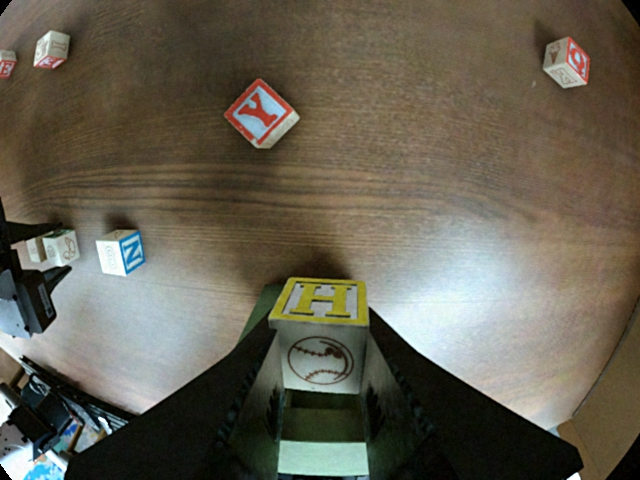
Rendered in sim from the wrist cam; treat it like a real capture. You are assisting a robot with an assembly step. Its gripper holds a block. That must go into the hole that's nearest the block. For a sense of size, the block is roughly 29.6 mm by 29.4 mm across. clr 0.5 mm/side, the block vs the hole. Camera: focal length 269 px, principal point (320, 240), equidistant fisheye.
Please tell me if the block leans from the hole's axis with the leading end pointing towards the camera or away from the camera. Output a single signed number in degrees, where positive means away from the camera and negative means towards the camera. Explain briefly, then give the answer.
Leading end at (322, 364)
30 mm back along its center line: (323, 298)
If it were straight, that would be at (323, 298)
The difference has a component of 0.6 px away from the camera
At about 1.53 px/mm, that's 0.6 / 1.53 = 0.4 mm
Its rear end leans asin(0.4 / 30) = 1° that way, so its leading end points towards the camera
Answer: -1
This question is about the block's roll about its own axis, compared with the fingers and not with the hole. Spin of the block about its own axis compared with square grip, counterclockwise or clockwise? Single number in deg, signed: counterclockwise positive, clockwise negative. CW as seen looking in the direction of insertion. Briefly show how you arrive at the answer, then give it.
Across its leading end, its midline runs from (285, 360) to (361, 366)
Square in the fingers, that would run from (284, 363) to (360, 362)
So it's rolled about 8° clockwise
Answer: -8
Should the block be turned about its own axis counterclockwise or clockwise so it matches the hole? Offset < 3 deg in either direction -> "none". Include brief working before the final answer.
Across its leading end, its midline runs from (285, 360) to (361, 366)
Matched to the hole, that would run from (284, 362) to (361, 364)
So it's rolled about 5° clockwise
Answer: counterclockwise
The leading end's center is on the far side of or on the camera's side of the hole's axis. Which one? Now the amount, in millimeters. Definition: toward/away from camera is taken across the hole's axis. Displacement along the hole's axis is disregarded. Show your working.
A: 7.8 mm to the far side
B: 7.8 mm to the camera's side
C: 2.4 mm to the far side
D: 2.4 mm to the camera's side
Leading end at (322, 364), hole at (321, 383)
Gap along the axis ≈ 20.0 mm
Pushed straight in, it lands at (322, 395)
Its miss has a component of 12.8 px towards the camera
Scale that way ≈ 1.65 px/mm
Offset = 12.8 / 1.65 = 7.8 mm
Answer: B
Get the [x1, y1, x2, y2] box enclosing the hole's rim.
[283, 359, 357, 409]
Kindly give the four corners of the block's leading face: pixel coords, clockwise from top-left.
(293, 338), (361, 342), (361, 394), (276, 387)
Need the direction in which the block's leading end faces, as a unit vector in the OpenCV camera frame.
[0.00, 0.96, 0.30]
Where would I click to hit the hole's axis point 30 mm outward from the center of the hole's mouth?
(322, 332)
